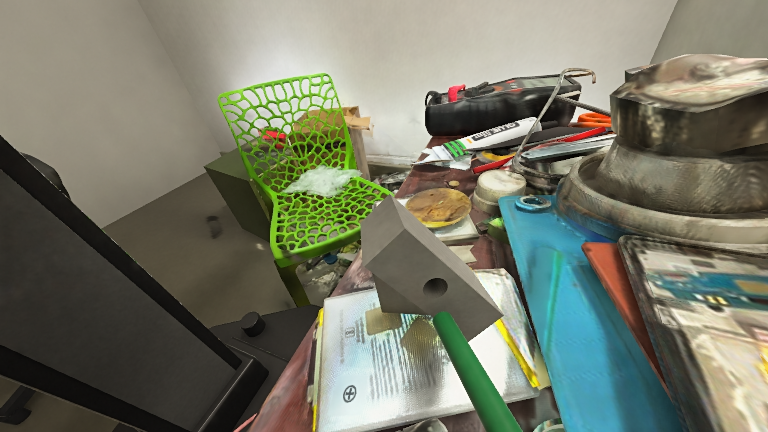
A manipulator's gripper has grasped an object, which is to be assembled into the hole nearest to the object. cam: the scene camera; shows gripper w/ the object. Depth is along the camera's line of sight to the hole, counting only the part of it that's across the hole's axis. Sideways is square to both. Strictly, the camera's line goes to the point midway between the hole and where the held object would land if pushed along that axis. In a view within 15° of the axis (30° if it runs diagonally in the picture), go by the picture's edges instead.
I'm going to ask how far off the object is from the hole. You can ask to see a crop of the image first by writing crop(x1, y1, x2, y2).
crop(370, 250, 520, 400)
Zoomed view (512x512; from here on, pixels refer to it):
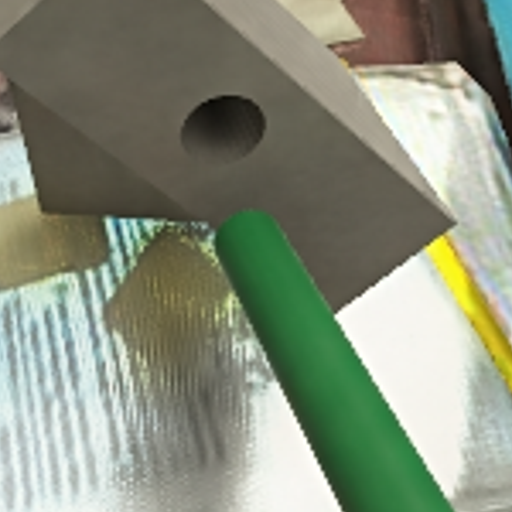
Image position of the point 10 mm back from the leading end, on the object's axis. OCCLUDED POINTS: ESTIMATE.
(292, 322)
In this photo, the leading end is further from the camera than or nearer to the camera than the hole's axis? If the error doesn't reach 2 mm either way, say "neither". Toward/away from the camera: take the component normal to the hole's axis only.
further
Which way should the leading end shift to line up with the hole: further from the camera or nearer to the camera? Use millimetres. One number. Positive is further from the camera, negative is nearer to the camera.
-7.7
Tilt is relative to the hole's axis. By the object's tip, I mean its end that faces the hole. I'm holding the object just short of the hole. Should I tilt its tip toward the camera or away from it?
Toward the camera.
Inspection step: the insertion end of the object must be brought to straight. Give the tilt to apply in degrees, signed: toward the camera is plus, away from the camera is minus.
2°
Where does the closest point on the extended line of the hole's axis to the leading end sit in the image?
(239, 167)
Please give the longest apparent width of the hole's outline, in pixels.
87
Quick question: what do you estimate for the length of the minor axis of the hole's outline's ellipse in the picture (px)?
66
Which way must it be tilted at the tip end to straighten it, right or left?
right
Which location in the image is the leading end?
(243, 234)
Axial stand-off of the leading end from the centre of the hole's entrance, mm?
4.9 mm
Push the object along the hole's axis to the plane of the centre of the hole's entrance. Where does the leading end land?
(227, 195)
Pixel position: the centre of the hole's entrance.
(222, 131)
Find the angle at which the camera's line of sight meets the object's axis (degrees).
47
